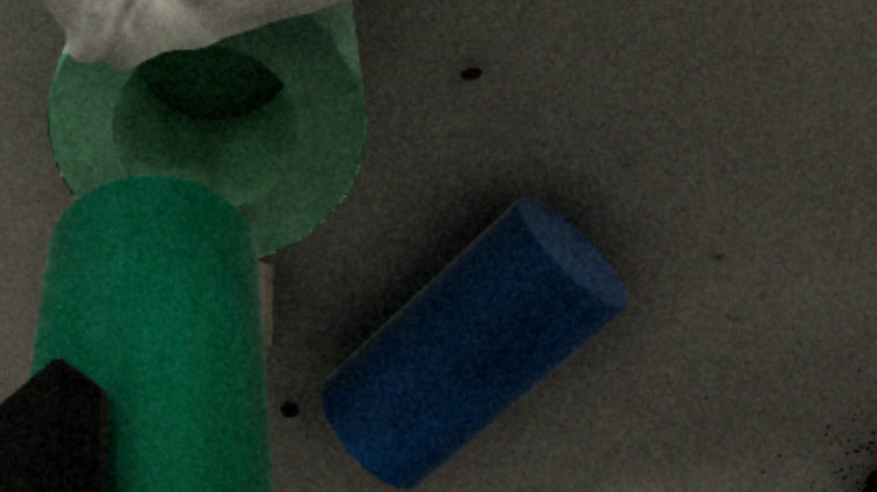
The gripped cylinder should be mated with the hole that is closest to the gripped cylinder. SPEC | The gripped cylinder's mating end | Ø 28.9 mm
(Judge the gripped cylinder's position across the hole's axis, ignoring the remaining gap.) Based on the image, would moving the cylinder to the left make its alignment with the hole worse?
Yes
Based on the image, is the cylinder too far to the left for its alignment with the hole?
Yes
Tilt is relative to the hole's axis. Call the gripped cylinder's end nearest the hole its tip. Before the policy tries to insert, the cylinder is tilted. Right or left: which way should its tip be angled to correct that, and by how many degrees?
Right, 5 degrees
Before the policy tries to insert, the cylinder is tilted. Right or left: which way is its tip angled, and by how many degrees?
Left, 5 degrees
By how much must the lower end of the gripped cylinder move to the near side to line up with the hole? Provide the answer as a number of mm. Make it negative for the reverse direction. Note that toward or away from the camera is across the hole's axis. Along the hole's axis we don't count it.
2.6
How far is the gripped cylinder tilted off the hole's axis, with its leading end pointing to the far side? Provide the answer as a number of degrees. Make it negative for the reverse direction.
-7
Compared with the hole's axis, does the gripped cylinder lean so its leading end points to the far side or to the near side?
near side
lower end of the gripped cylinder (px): [152, 257]
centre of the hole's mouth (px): [204, 130]
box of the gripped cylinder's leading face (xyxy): [48, 173, 257, 334]
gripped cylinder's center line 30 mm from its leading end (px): [147, 425]
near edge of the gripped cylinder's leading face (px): [164, 173]
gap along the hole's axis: 34.4 mm
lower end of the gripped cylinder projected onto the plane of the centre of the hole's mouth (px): [172, 139]
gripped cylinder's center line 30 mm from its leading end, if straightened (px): [128, 400]
